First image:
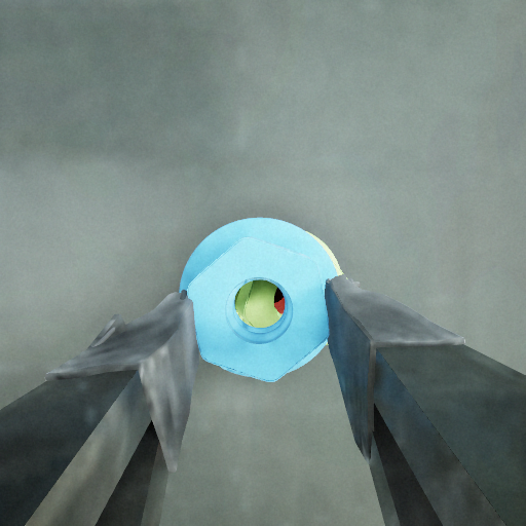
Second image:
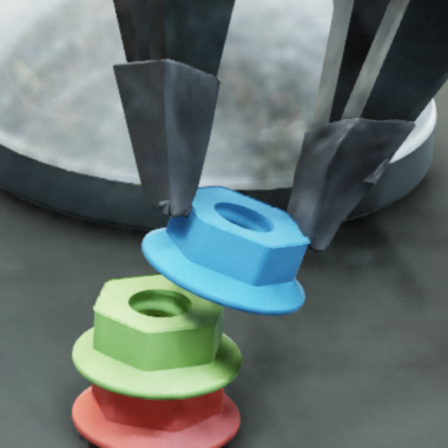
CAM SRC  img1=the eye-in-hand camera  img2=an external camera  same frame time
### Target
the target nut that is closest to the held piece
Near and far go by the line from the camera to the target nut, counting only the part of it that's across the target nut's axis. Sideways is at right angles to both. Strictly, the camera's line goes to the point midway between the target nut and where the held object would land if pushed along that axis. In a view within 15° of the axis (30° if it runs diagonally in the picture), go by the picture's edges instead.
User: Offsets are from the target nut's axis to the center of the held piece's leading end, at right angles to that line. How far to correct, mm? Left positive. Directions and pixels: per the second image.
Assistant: 12 mm
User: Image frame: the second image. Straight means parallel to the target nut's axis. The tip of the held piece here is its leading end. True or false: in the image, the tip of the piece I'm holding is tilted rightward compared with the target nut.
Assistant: False
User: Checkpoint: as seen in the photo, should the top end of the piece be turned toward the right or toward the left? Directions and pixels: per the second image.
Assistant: left
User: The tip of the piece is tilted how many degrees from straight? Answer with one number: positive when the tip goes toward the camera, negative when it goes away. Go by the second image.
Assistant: +4°
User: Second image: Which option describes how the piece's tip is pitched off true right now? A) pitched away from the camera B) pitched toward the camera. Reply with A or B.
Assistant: B
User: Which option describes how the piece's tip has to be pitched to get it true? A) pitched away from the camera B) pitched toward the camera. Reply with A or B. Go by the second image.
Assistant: A
